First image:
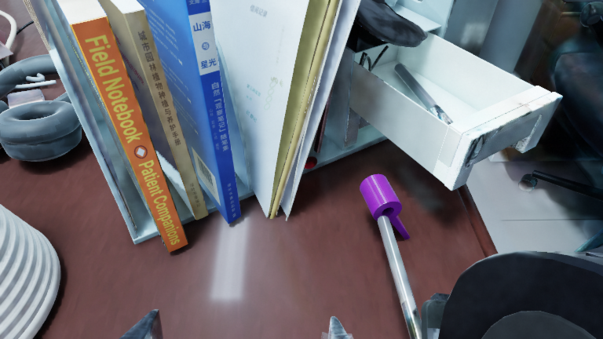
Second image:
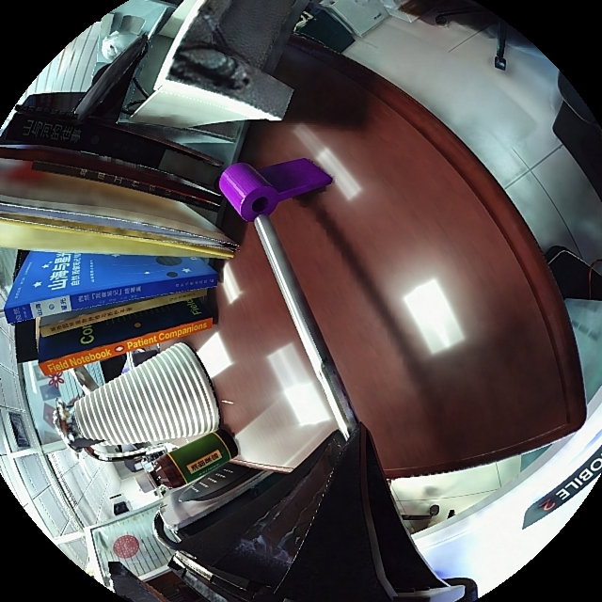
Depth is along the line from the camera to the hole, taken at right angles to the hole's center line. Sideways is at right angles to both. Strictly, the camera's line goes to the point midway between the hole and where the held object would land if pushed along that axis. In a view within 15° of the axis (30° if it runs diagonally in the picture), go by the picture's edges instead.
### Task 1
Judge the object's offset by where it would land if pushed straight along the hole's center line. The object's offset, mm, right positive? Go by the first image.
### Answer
-6.4 mm

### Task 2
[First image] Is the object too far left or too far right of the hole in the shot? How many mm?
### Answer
Left, 6.4 mm

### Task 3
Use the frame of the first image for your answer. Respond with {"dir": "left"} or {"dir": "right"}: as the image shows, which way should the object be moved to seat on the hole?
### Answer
{"dir": "right"}

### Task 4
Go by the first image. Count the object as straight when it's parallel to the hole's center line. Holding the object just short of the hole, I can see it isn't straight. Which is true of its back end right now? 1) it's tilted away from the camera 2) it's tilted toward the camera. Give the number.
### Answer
2

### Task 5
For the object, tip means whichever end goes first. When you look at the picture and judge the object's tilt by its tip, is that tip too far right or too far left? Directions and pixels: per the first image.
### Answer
The tip is too far right.

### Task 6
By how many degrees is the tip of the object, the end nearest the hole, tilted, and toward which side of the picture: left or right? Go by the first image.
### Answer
7.5° to the right

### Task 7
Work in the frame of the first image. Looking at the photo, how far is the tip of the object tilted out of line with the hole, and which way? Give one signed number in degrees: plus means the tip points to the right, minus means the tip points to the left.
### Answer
7.5°
